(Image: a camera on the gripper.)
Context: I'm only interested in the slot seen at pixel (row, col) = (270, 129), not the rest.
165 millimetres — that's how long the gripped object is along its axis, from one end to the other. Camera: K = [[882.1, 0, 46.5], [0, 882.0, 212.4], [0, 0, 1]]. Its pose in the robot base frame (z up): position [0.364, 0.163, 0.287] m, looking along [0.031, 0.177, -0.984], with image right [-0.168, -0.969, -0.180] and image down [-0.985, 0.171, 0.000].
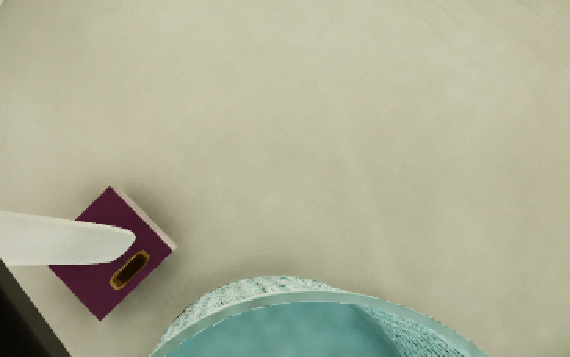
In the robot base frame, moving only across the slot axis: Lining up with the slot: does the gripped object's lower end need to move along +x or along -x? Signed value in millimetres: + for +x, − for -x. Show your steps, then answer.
Move right ≈ -1.9 mm, along [-0.17, -0.99, 0.00]
Move down in the image ≈ 7.9 mm, along [-0.99, 0.17, 0.00]
x: -1.9 × -0.17 + 7.9 × -0.99 = -7.5 mm
=> -7.5
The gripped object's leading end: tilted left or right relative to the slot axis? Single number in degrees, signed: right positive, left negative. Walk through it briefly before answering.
Leading end at [124, 246]
50 mm back along its center line: [22, 238]
If it were straight, that would be at [100, 256]
The difference has a component of 79.8 px left
At about 5.09 px/mm, that's 79.8 / 5.09 = 15.7 mm
Its back end leans asin(15.7 / 50) = 18° that way, so its leading end points right
=> +18
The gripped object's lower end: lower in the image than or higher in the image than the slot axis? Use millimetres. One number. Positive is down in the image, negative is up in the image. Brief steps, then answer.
Leading end at [124, 246], slot at [129, 270]
Gap along the axis ≈ 35.1 mm
Pushed straight in, it lands at [136, 242]
Its miss has a component of 27.8 px up in the image
Scale that way ≈ 3.5 px/mm
Offset = 27.8 / 3.5 = 7.9 mm
=> -7.9
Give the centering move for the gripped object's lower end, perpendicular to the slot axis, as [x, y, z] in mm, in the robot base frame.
[-7.5, 3.2, 0.0]
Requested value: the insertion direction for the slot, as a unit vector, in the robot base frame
[0.00, 0.00, -1.00]
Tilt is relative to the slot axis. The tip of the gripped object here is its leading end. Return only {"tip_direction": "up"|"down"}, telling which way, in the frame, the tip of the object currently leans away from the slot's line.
{"tip_direction": "down"}
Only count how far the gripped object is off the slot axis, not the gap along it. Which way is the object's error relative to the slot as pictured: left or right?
Right
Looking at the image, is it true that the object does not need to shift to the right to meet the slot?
Yes
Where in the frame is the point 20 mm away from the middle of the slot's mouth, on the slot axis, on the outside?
[122, 274]
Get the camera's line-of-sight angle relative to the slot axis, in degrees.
6°
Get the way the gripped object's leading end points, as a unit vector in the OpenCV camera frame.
[0.48, 0.07, 0.88]
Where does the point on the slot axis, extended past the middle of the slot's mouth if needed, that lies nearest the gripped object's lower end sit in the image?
[117, 279]
